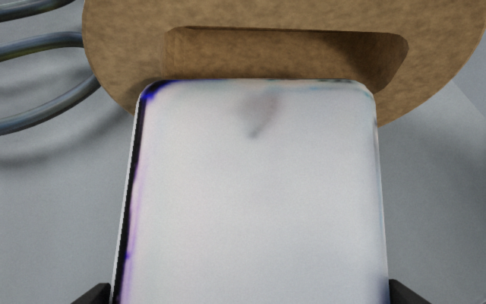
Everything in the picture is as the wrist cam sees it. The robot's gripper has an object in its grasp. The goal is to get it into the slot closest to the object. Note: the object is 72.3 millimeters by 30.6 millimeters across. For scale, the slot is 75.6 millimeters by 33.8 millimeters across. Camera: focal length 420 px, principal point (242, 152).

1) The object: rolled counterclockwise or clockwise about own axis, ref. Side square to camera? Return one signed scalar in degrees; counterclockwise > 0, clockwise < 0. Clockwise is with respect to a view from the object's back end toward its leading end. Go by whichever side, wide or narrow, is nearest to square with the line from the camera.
+4.1
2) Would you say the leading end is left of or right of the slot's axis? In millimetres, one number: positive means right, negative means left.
-9
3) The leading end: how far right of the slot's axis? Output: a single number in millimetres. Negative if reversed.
-9
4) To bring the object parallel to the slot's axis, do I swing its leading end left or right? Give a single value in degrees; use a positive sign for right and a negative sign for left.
-5.0
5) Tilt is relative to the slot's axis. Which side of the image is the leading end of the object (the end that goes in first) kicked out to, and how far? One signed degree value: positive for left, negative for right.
-5.0°
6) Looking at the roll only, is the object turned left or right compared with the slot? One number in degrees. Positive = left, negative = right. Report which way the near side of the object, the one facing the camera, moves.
+9.0
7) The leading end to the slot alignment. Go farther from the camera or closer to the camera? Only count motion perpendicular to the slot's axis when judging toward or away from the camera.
closer
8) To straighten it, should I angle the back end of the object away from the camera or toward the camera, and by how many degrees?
Toward the camera, 6.8 degrees
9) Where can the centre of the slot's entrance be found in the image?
(281, 66)
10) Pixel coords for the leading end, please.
(255, 91)
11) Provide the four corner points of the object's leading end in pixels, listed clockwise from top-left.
(151, 75), (361, 73), (350, 105), (168, 105)
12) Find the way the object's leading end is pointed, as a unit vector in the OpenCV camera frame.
[0.04, -0.94, 0.34]
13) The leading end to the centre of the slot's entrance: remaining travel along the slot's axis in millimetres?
4 mm
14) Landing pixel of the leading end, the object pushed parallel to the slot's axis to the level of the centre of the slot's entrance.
(255, 81)
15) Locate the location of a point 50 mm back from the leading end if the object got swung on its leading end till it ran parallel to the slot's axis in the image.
(265, 243)
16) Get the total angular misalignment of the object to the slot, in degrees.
8.4 degrees
